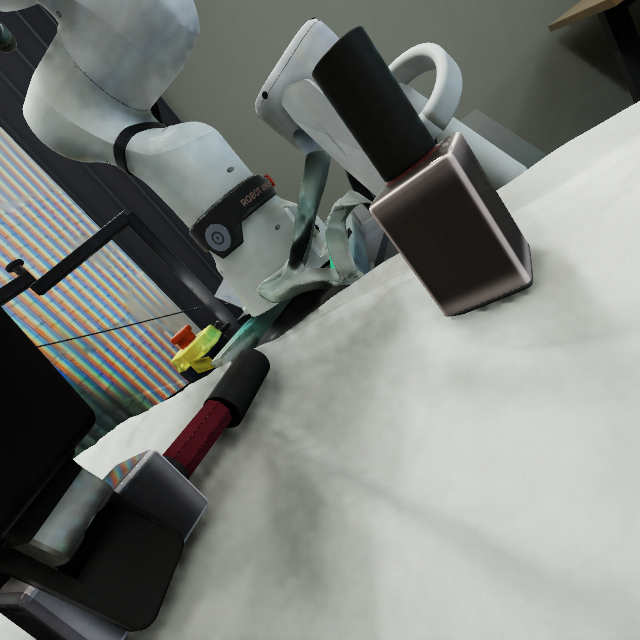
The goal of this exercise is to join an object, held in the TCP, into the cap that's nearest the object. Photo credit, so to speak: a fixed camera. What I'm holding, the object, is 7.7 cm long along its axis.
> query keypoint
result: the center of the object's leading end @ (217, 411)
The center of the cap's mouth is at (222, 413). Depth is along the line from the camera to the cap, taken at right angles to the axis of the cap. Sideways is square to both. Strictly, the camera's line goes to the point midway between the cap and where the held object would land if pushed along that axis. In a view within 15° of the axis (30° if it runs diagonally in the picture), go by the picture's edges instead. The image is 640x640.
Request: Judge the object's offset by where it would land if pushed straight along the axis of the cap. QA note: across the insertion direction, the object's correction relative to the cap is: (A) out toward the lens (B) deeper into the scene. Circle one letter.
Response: B
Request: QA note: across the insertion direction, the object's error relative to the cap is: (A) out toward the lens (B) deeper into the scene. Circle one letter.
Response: A
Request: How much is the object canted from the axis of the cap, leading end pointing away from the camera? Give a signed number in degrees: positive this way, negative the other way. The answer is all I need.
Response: -4
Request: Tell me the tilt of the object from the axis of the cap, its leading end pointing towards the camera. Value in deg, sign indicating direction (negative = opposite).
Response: +4
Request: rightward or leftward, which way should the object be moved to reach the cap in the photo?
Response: rightward
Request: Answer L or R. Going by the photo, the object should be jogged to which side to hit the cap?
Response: R
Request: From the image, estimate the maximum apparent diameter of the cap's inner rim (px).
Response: 35
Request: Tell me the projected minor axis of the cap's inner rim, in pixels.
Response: 23
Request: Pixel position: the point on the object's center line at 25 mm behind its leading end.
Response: (178, 461)
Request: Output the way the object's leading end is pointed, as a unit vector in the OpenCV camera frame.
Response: [0.33, -0.50, 0.80]
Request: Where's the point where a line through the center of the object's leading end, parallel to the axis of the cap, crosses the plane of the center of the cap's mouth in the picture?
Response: (219, 409)
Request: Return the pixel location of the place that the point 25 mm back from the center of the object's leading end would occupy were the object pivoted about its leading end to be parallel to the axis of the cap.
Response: (185, 462)
